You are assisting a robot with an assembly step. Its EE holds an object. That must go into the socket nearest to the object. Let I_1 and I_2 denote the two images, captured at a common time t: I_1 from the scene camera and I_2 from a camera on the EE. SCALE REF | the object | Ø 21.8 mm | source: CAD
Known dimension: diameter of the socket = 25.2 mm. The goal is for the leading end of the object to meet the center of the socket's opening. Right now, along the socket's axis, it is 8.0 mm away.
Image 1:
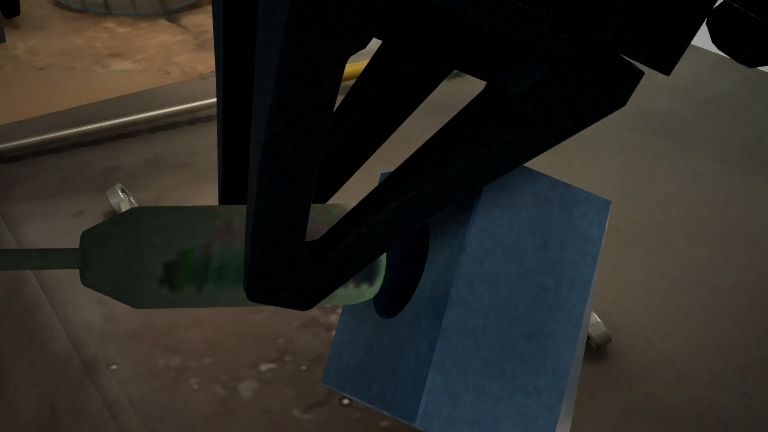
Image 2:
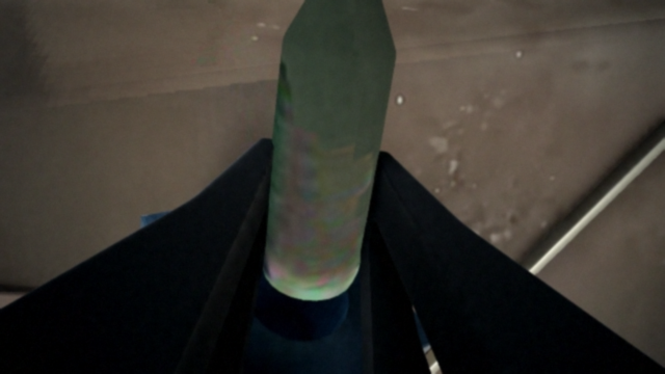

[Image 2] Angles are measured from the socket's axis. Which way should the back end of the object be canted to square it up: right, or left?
It should be canted right.
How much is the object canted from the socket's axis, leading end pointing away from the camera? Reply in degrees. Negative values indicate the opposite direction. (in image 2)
-11
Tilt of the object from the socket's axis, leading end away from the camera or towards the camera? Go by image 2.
Towards
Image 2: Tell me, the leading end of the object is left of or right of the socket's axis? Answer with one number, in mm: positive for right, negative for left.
0.2
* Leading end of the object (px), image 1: (367, 253)
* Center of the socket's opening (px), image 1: (399, 264)
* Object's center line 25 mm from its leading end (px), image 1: (257, 255)
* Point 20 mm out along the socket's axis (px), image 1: (318, 237)
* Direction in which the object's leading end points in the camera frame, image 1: [0.90, 0.00, 0.43]
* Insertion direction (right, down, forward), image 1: [0.87, 0.31, 0.38]
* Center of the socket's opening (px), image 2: (298, 290)
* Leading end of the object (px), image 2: (308, 271)
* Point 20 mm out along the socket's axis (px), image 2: (324, 236)
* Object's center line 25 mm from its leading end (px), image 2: (322, 171)
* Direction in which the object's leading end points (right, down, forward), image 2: [-0.13, 0.88, 0.46]
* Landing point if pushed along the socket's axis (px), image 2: (298, 290)
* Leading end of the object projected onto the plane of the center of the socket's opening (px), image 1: (399, 263)
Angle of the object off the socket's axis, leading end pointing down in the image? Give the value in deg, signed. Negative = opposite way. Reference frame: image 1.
-18
